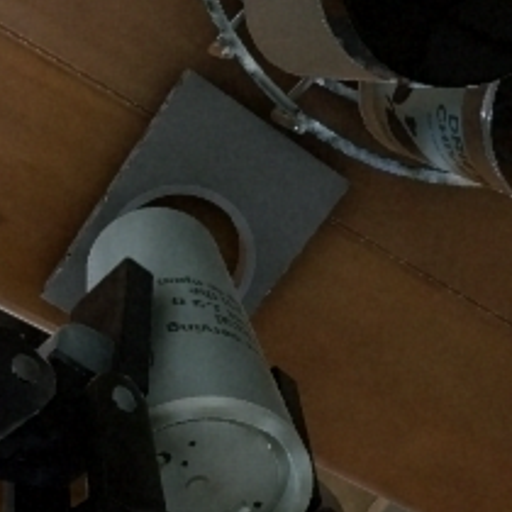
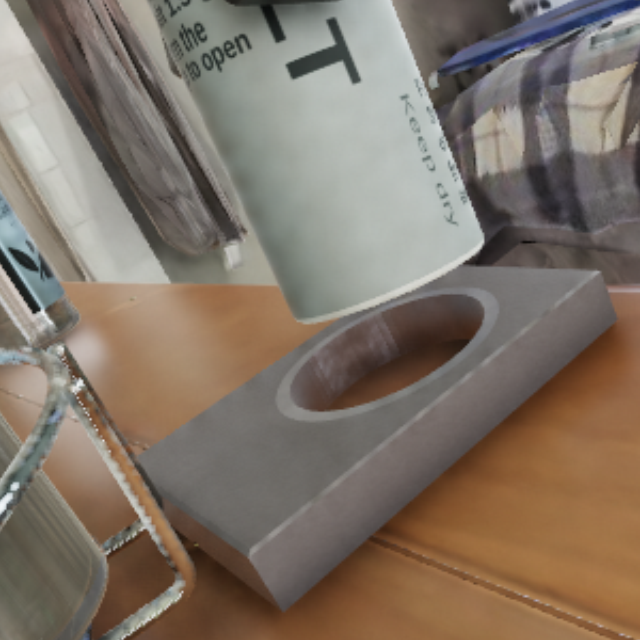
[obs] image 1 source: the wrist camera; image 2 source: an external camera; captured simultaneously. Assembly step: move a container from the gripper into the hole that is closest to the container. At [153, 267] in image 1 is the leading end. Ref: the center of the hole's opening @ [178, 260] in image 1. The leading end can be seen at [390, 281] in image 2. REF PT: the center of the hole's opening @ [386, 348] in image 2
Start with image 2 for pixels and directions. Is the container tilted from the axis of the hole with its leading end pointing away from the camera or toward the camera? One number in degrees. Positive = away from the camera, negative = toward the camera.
-9

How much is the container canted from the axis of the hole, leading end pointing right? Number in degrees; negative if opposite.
-2

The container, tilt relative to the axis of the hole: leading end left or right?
left

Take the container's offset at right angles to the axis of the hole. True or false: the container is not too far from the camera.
True

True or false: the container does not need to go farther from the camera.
False

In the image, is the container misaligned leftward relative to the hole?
No

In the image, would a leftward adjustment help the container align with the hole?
Yes
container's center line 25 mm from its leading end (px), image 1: [162, 307]
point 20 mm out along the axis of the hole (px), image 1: [184, 280]
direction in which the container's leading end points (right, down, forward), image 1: [-0.08, -0.44, 0.89]
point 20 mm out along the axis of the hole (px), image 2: [346, 266]
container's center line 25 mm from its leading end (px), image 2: [340, 163]
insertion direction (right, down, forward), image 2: [0.37, 0.85, 0.38]
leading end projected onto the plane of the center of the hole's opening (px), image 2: [420, 344]
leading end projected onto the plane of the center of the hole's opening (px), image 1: [151, 254]

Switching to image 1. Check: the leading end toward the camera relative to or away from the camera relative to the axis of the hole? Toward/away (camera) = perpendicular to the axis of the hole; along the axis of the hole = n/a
toward

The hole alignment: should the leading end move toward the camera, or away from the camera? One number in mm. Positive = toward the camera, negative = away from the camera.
-4.6
